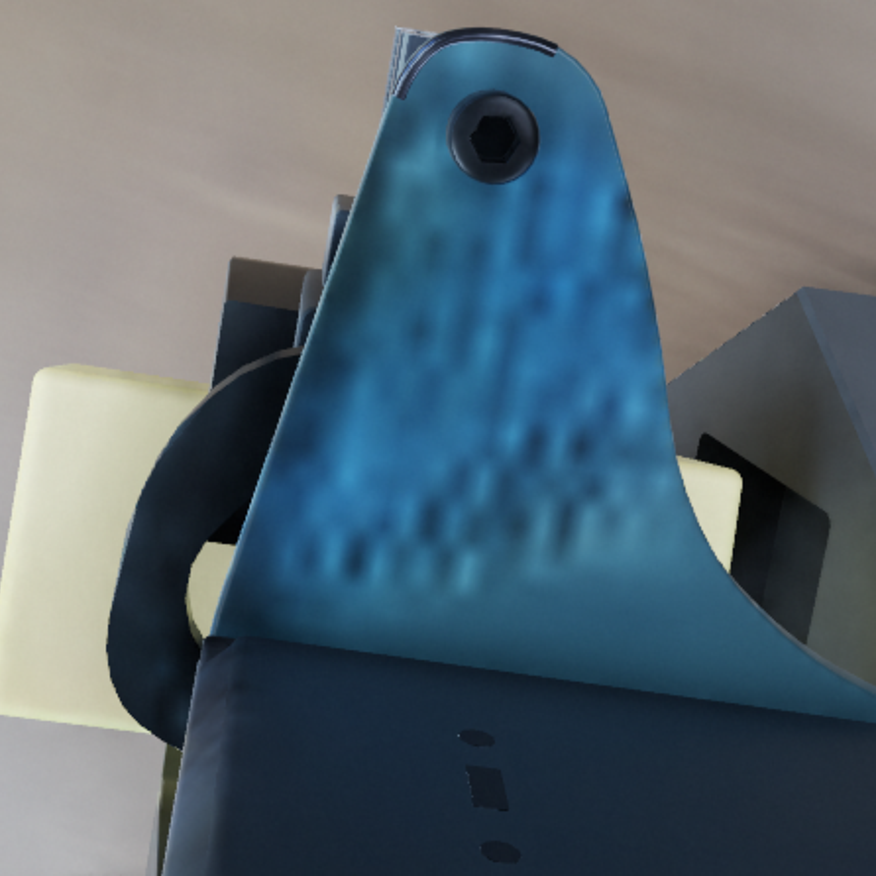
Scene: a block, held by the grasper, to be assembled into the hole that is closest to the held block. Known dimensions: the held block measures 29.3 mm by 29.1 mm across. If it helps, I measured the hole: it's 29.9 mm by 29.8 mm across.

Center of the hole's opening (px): x=731, y=618
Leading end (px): x=679, y=612
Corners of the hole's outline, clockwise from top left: x=701, y=429, x=832, y=516, x=766, y=837, x=649, y=702
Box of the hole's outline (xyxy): [649, 429, 832, 837]
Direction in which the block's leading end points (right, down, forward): [0.98, 0.15, 0.12]
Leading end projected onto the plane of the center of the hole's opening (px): x=730, y=616

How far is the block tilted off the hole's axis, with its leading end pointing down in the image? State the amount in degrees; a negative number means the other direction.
3

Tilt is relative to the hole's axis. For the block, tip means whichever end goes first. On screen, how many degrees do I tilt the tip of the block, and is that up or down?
3°, up

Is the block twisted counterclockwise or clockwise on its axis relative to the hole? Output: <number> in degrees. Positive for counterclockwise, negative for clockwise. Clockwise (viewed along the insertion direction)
11

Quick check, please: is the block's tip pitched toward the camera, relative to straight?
Yes

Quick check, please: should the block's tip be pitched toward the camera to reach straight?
No

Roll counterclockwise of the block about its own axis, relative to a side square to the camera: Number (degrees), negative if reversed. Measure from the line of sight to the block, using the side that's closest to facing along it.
-7

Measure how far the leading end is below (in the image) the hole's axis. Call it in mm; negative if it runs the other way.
-0.2
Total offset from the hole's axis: 0.4 mm
